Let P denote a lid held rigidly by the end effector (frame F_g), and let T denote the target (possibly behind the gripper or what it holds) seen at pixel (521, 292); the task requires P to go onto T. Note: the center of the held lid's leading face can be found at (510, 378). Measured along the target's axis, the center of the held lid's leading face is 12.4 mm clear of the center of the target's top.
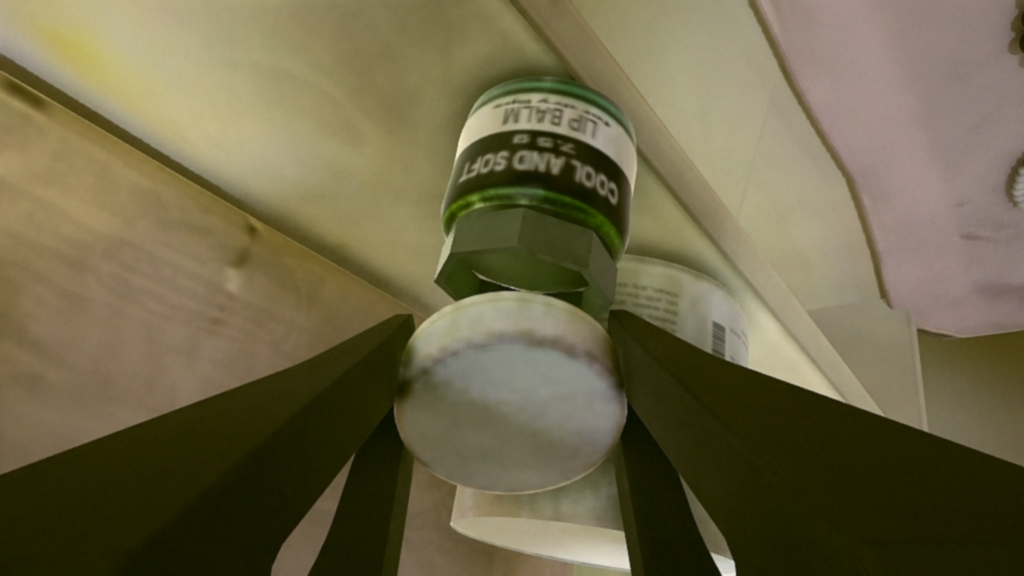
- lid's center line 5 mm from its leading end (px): (510, 402)
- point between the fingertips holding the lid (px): (511, 347)
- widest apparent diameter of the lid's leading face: 220 px
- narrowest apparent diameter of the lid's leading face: 161 px
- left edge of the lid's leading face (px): (399, 367)
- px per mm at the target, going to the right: 6.6
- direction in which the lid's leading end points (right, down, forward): [0.00, -0.60, 0.80]
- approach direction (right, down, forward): [0.17, -0.88, 0.44]
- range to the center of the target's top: 10.4 cm
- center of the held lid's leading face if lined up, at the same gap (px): (507, 369)
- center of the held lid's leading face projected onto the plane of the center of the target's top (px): (524, 303)
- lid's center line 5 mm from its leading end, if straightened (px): (504, 410)
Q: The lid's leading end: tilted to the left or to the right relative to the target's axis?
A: left
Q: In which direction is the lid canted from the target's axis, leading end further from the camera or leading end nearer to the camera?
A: further
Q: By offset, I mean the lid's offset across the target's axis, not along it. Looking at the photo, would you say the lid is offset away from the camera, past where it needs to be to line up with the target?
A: Yes
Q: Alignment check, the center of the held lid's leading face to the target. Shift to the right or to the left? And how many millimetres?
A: left, 0.6 mm
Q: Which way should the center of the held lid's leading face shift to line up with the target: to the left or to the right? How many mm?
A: left, 0.6 mm
